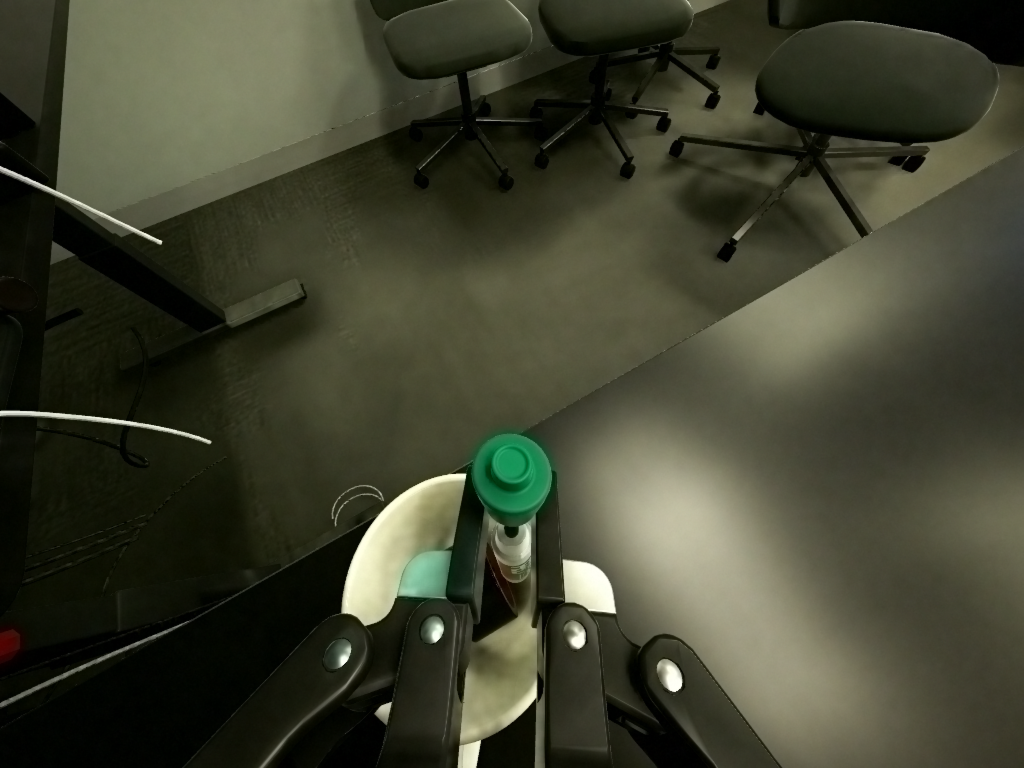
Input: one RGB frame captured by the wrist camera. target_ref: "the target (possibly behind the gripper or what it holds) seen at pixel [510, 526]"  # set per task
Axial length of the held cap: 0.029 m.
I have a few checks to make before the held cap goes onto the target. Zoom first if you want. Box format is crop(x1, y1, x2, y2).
crop(460, 450, 570, 560)
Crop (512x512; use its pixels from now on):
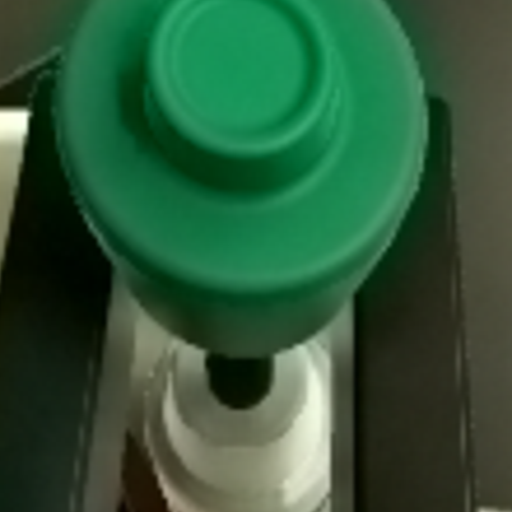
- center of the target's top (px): (237, 357)
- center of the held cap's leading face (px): (237, 215)
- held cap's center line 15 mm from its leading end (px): (238, 137)
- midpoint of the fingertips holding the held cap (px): (244, 161)
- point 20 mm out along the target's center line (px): (213, 335)
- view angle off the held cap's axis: 15°
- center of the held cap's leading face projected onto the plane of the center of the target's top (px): (264, 268)
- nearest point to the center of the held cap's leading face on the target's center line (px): (203, 326)
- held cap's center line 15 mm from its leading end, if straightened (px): (215, 173)
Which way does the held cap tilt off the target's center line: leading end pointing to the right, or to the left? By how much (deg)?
left, 5°
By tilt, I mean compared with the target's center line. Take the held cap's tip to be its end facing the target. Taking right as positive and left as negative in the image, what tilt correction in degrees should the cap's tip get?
5°
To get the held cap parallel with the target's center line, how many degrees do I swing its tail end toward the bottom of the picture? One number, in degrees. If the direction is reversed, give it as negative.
7
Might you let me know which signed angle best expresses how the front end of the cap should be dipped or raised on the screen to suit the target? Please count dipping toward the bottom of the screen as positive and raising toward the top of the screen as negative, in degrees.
-7°
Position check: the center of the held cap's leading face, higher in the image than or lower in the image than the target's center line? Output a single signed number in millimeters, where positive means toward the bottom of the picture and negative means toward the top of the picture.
-6.3
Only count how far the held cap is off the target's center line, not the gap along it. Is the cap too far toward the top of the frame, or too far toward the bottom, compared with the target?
Too far toward the top
